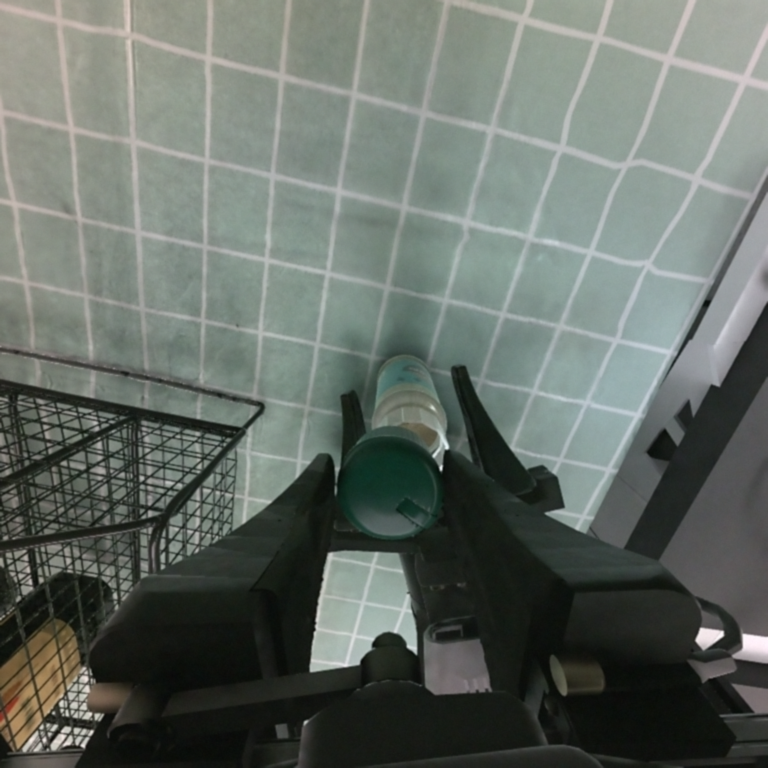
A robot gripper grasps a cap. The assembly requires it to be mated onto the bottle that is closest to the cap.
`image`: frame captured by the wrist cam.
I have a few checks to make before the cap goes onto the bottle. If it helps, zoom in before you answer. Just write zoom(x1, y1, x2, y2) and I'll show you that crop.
zoom(290, 330, 500, 540)
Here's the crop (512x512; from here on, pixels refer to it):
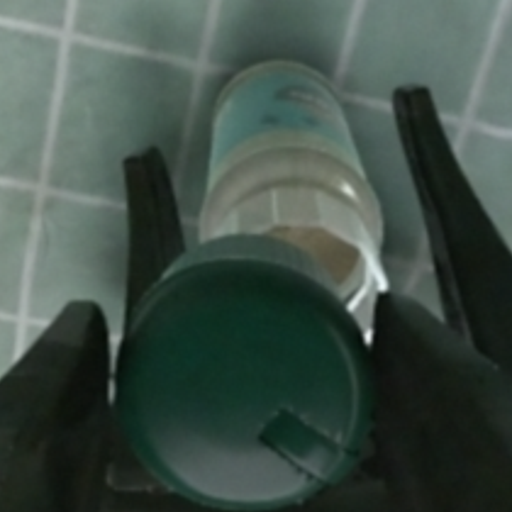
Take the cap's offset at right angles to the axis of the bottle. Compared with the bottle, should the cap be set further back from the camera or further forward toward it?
Further forward
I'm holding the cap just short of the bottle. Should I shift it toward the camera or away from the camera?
I should shift it toward the camera.
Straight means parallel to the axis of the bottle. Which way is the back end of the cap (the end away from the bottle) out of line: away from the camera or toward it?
Toward it
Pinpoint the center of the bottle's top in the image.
[294, 301]
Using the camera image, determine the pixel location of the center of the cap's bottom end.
[246, 328]
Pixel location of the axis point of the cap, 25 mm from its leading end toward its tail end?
[246, 404]
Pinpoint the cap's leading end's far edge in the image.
[251, 421]
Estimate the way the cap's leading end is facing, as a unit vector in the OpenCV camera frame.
[0.03, -0.15, 0.99]
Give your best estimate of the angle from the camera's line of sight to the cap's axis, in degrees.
23.2°
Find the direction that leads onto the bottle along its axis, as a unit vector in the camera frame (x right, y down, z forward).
[0.03, -0.33, 0.95]
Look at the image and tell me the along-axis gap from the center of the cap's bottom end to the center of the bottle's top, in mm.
4 mm
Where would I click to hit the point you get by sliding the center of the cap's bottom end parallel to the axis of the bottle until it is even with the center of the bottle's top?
[247, 314]
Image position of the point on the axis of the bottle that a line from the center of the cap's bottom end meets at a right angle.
[295, 316]
